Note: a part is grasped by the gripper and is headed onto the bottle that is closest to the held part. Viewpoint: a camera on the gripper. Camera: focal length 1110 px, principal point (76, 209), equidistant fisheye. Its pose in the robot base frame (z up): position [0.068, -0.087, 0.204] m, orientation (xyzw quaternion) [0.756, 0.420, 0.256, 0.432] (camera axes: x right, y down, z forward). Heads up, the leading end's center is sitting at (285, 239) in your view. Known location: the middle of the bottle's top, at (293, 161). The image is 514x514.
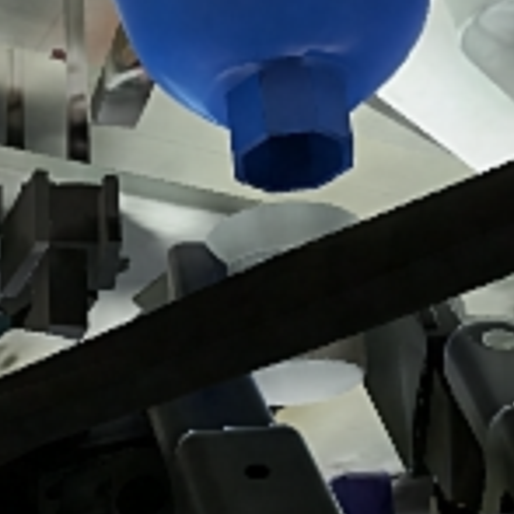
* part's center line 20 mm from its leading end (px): (299, 362)
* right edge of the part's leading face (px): (367, 228)
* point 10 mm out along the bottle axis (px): (302, 218)
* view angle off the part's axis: 63°
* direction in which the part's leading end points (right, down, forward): [-0.02, -0.87, 0.49]
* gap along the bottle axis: 11 mm
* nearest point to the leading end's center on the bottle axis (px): (302, 223)
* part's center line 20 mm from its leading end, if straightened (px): (300, 361)
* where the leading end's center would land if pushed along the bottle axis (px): (277, 177)
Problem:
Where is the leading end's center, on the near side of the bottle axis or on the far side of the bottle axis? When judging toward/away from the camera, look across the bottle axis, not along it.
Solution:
far side
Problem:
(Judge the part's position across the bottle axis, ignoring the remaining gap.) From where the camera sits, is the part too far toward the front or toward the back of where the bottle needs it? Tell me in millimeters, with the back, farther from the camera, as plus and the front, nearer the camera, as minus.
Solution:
+4 mm
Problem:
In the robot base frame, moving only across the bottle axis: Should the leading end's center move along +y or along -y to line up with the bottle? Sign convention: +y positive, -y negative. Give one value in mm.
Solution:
+4
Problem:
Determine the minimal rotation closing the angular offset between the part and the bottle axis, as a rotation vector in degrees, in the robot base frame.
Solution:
[0, 0, 0]
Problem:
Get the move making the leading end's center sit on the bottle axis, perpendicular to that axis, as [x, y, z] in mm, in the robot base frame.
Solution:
[-3.2, 4.0, 0.0]
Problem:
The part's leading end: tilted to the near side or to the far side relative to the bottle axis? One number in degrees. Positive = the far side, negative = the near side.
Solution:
0
